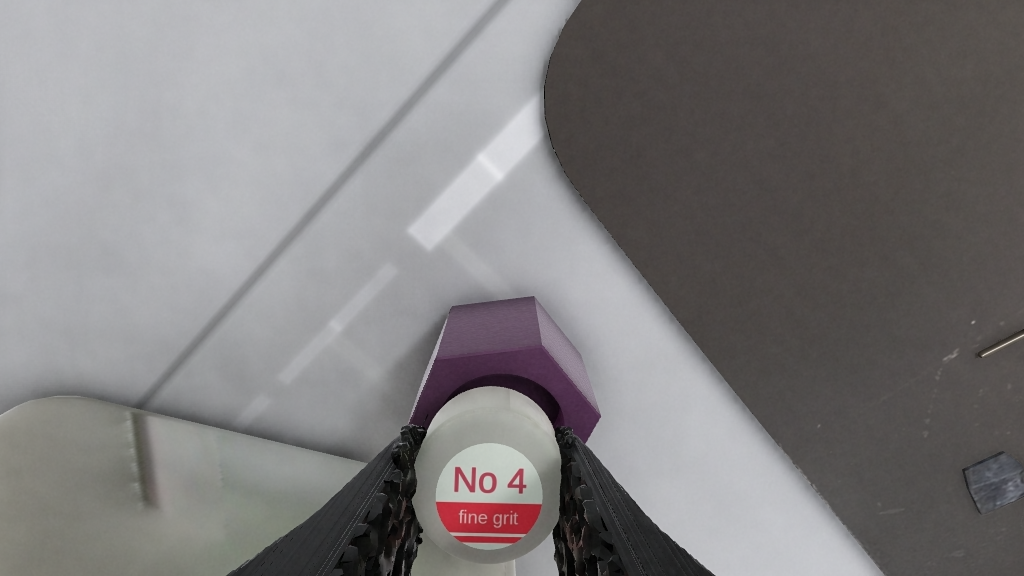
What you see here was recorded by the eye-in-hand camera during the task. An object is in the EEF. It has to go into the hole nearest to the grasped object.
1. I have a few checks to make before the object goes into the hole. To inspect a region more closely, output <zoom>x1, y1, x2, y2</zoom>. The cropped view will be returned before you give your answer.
<zoom>390, 300, 660, 570</zoom>
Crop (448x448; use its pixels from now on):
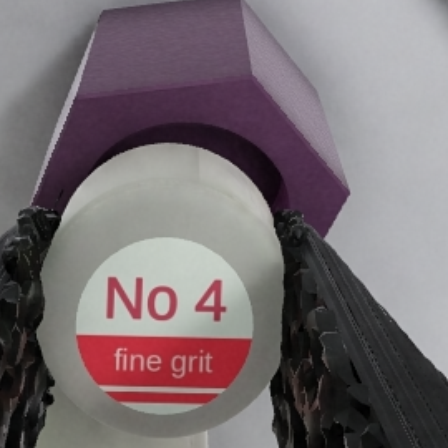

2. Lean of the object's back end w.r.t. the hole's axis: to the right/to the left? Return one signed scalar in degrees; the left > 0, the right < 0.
0

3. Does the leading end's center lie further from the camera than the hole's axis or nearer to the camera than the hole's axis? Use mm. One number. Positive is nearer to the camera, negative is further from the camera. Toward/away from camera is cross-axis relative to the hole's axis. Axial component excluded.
2.8

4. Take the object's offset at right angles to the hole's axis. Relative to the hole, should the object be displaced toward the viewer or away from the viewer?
Away from the viewer

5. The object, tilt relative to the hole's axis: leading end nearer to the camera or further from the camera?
Further
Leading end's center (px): (167, 253)
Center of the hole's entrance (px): (184, 214)
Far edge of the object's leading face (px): (163, 364)
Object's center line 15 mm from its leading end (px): (164, 302)
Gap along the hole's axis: 12.1 mm
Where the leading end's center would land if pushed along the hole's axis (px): (170, 199)
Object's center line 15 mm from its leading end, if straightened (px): (163, 341)
